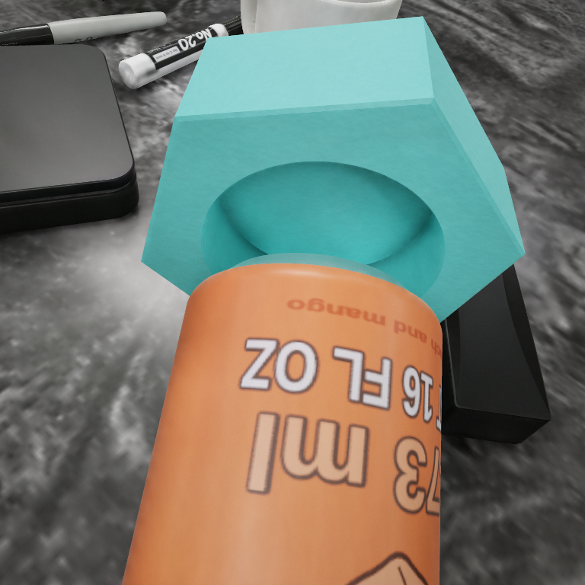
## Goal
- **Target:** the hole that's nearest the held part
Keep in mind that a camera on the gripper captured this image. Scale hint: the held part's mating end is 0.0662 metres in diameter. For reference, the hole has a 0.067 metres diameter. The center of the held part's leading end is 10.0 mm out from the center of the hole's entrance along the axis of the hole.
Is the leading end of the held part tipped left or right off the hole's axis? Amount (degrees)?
Right, 2 deg
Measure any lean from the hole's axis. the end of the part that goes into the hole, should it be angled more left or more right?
left
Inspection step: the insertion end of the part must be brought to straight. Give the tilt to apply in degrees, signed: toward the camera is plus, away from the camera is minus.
-14°
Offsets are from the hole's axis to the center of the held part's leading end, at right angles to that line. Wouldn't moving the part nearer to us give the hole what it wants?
Yes
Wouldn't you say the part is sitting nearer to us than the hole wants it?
No
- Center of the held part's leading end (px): [315, 295]
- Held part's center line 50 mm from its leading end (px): [291, 491]
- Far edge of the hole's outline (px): [314, 325]
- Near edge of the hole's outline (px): [328, 161]
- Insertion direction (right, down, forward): [0.10, -0.79, 0.60]
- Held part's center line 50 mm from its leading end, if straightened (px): [299, 484]
